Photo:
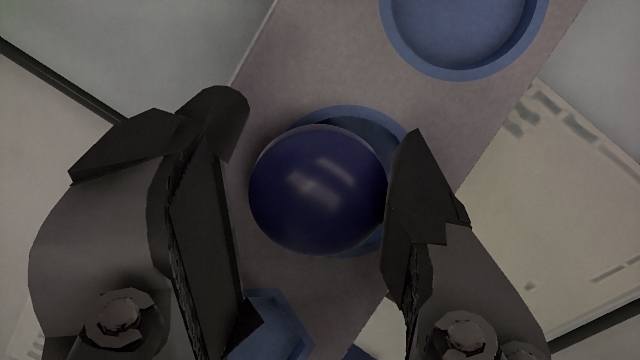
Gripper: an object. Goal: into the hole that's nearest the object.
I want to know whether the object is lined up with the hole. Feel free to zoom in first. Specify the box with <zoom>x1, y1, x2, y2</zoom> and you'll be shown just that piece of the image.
<zoom>140, 0, 490, 350</zoom>
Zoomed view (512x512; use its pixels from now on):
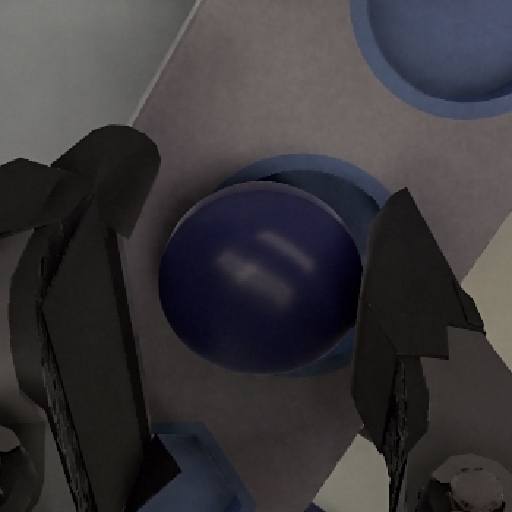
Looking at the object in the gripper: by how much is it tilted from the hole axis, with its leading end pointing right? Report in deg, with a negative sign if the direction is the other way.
5.4
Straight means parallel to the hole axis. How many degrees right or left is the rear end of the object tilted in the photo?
5.4° left.
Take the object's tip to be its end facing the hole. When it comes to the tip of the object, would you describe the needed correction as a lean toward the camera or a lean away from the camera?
Away
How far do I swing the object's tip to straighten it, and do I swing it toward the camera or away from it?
6.5°, away from the camera
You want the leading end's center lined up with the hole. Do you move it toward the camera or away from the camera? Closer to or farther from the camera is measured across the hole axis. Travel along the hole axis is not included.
Away
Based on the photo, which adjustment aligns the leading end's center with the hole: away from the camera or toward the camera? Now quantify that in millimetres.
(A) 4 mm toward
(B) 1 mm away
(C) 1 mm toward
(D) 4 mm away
D
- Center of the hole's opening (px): x=299, y=269
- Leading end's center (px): x=261, y=269
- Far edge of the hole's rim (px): x=323, y=359
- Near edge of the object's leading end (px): x=235, y=181
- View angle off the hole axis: 18.7°
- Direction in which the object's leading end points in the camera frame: [0.00, -0.42, 0.91]
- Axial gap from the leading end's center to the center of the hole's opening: 6 mm
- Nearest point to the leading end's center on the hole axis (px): x=303, y=281
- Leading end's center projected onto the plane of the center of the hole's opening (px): x=258, y=257
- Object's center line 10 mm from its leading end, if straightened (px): x=265, y=290
